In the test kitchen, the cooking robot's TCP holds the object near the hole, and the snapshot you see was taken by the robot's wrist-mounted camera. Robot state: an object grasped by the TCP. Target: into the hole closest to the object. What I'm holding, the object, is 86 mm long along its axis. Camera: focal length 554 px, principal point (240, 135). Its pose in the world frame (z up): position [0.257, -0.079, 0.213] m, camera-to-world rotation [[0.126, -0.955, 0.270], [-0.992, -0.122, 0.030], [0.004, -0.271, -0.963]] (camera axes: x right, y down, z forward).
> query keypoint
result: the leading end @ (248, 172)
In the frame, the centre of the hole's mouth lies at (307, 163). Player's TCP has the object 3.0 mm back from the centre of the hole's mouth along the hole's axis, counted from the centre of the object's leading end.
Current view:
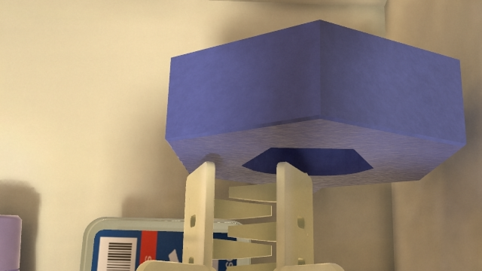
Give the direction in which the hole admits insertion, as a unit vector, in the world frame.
[1.00, 0.09, 0.00]
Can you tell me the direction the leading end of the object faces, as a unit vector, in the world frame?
[0.99, 0.11, -0.01]
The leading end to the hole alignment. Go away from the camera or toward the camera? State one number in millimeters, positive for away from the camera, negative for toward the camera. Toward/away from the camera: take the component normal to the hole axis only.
1.4
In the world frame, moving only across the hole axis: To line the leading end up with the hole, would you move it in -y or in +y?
-y
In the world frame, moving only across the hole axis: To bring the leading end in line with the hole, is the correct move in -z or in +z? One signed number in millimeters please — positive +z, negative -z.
-0.4
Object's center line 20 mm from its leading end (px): (247, 251)
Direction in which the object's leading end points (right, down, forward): [0.02, -0.96, 0.28]
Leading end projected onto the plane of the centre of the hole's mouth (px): (248, 161)
